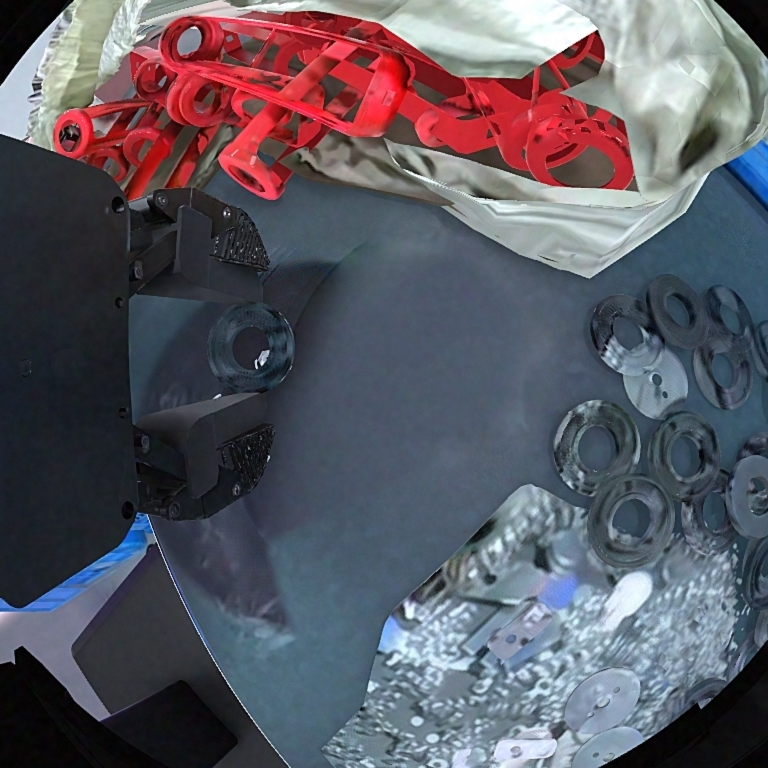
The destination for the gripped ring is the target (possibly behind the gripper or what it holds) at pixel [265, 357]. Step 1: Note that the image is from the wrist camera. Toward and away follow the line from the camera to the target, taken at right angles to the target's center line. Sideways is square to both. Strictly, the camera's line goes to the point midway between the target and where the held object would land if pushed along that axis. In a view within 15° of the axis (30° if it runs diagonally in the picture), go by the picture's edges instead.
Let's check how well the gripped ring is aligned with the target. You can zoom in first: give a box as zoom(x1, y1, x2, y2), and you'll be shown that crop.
zoom(200, 280, 360, 440)
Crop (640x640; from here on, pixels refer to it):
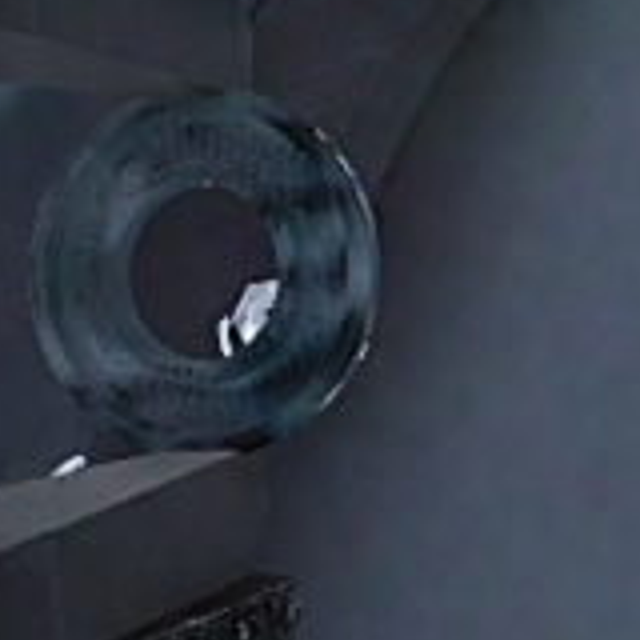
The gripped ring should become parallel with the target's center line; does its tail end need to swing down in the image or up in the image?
up
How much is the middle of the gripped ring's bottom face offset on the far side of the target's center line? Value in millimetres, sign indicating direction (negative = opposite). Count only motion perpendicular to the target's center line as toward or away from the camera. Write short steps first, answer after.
Leading end at (208, 273), target at (263, 310)
Gap along the axis ≈ 10.7 mm
Pushed straight on, it lands at (245, 300)
Its miss has a component of 20.5 px farther from the camera
Scale that way ≈ 6.01 px/mm
Offset = 20.5 / 6.01 = 3.4 mm
=> 3.4
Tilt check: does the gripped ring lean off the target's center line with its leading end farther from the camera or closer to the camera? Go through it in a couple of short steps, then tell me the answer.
Leading end at (208, 273)
10 mm back along its center line: (179, 272)
If it were straight, that would be at (170, 244)
The difference has a component of 20.0 px closer to the camera
At about 6.25 px/mm, that's 20.0 / 6.25 = 3.2 mm
Its tail end leans asin(3.2 / 10) = 19° that way, so its leading end points farther from the camera
=> farther
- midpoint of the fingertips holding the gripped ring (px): (240, 271)
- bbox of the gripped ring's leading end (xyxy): [50, 92, 380, 452]
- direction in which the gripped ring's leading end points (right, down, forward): [0.02, -0.09, 1.00]
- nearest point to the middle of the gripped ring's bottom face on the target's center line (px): (227, 282)
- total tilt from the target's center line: 23°
